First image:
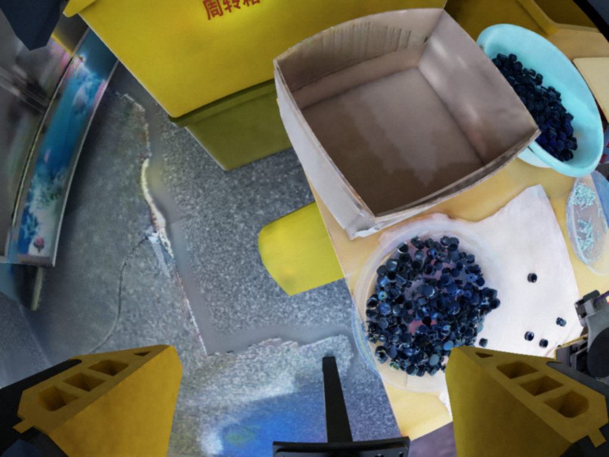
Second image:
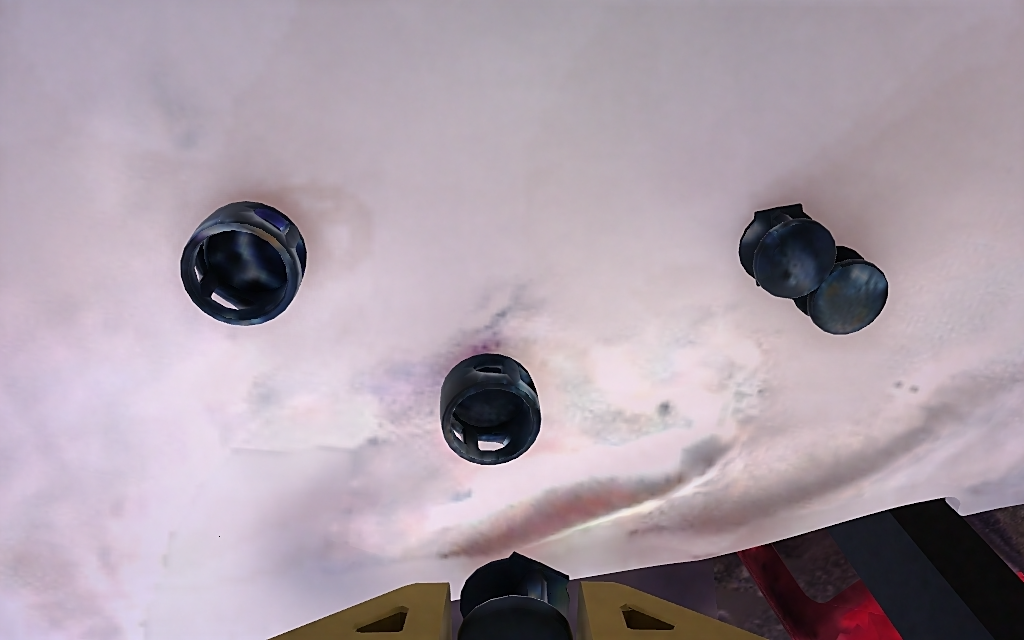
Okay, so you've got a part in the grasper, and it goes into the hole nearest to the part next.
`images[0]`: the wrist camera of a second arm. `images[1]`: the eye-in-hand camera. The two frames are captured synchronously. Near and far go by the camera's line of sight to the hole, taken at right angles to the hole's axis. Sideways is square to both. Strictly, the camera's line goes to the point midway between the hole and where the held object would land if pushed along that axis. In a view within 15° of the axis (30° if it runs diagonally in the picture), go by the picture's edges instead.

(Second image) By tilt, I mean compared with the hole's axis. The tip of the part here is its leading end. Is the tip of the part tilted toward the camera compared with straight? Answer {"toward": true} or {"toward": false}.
{"toward": false}
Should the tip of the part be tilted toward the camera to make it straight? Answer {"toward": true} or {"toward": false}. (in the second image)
{"toward": true}
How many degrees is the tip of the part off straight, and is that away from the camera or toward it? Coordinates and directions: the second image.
2.1°, away from the camera
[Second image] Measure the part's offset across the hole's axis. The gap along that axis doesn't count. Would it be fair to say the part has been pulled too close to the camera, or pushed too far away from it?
pushed
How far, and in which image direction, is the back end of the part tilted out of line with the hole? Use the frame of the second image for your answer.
5.2° to the left
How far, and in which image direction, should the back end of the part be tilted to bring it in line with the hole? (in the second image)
5.2° to the right
